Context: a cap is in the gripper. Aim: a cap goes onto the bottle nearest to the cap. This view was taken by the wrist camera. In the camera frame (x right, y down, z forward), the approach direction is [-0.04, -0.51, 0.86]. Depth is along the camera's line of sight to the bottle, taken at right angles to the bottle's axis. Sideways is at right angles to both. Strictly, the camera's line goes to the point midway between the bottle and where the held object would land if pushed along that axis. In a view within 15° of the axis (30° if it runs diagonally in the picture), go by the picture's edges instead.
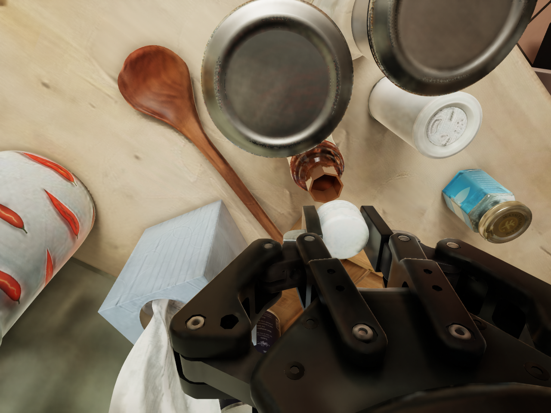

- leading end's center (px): x=336, y=222
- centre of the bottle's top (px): x=325, y=188
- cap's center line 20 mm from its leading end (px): x=343, y=239
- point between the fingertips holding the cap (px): x=335, y=220
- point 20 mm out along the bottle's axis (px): x=331, y=202
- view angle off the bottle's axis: 30°
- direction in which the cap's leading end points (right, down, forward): [0.00, -0.43, 0.90]
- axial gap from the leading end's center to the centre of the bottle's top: 35 mm
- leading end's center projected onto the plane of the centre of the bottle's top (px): x=325, y=194
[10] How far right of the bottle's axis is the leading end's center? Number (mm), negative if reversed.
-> -2
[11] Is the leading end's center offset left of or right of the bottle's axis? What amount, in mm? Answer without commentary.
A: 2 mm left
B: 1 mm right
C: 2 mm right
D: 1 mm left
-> A
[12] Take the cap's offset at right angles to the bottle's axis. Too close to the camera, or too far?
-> Too far.
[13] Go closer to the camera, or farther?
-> Closer.
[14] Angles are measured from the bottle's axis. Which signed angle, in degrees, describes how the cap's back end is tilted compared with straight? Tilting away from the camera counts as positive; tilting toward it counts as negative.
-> -6°
